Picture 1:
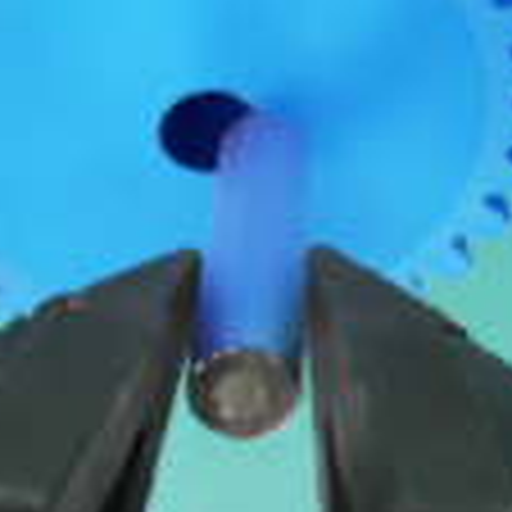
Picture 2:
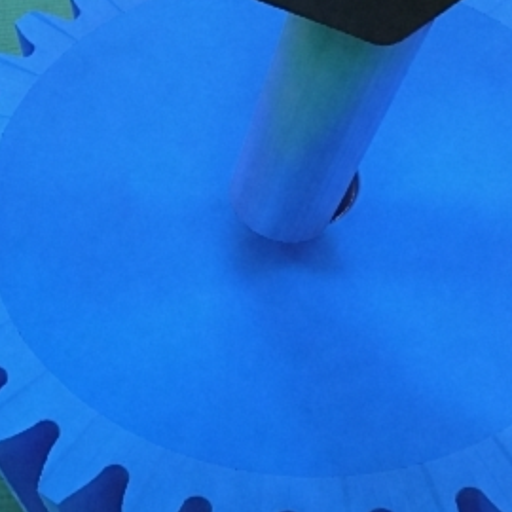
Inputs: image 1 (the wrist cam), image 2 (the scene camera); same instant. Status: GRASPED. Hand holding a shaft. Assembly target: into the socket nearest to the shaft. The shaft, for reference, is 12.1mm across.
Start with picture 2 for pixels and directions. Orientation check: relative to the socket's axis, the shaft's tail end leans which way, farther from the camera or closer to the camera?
farther
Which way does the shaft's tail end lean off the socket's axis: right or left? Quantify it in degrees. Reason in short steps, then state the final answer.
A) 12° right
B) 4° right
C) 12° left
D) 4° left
Leading end at (280, 202)
20 mm back along its center line: (340, 59)
If it were straight, that would be at (292, 62)
The difference has a component of 47.4 px right
At about 10.93 px/mm, that's 47.4 / 10.93 = 4.3 mm
Its tail end leans asin(4.3 / 20) = 12° that way, so its leading end points left
Answer: A
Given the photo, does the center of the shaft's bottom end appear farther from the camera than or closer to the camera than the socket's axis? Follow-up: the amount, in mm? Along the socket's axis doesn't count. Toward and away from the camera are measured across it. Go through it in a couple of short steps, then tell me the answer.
Picture 2: leading end at (280, 202), socket at (297, 179)
Picture 1: leading end at (265, 150), socket at (211, 133)
Let g be the gap along the axis, d the offset away from picture 2's camera, and s the offset to the right in picture 2
s ≈ -1.7 mm
In picture 2 it looks -2.6 mm out along the axis: 0.65 g + 0.76 d + 0.01 s = -2.6
In picture 1 it looks 7.2 mm across the axis (right is positive): -0.98 d - 0.2 s = 7.2
Solving: g = 4.2 mm, d = -7.0 mm
Answer: closer, 7.0 mm
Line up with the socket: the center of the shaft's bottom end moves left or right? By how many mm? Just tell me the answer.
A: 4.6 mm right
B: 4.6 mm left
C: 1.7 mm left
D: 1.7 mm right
D
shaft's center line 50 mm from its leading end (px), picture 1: (244, 376)
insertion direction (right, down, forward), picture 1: [-0.04, -0.63, 0.77]
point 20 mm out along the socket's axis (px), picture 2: (312, 45)
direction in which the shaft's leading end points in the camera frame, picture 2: [-0.16, 0.48, 0.86]
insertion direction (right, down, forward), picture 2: [0.07, 0.46, 0.89]
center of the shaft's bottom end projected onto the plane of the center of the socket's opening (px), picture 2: (277, 224)
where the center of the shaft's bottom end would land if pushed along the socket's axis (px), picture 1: (263, 131)
